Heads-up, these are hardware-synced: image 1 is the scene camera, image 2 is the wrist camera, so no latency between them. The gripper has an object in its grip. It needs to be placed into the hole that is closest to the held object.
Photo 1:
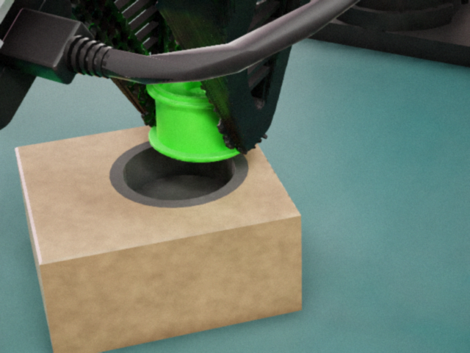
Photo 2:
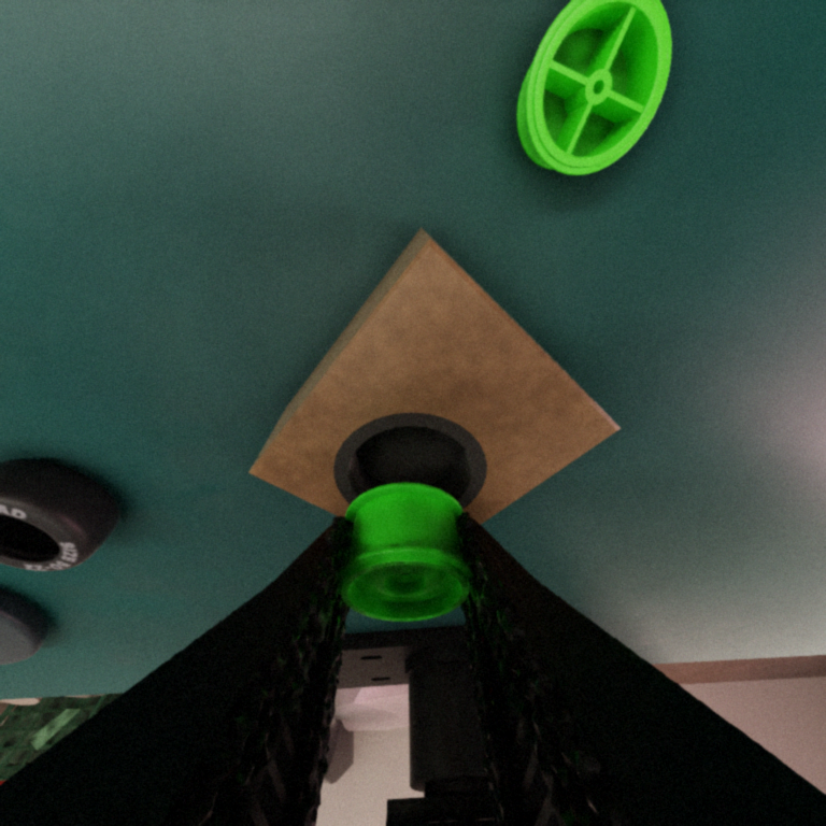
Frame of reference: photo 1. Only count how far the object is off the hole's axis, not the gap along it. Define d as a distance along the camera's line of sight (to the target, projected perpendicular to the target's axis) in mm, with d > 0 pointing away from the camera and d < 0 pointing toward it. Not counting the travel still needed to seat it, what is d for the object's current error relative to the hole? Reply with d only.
7
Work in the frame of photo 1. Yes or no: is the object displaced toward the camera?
No
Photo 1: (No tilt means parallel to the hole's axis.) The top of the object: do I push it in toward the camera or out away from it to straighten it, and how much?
In toward the camera, 3 degrees
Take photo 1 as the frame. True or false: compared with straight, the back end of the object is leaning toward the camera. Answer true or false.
false
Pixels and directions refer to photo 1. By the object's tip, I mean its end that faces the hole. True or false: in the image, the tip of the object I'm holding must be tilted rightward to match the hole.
True
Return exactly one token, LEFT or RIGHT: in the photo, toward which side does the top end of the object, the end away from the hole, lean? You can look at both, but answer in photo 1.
RIGHT
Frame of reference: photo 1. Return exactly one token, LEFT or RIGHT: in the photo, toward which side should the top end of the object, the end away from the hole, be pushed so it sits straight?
LEFT
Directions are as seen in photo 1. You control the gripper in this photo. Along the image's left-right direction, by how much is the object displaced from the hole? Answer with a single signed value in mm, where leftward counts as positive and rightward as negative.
-8 mm
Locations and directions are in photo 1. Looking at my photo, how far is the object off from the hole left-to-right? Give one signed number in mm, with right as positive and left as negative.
+8 mm
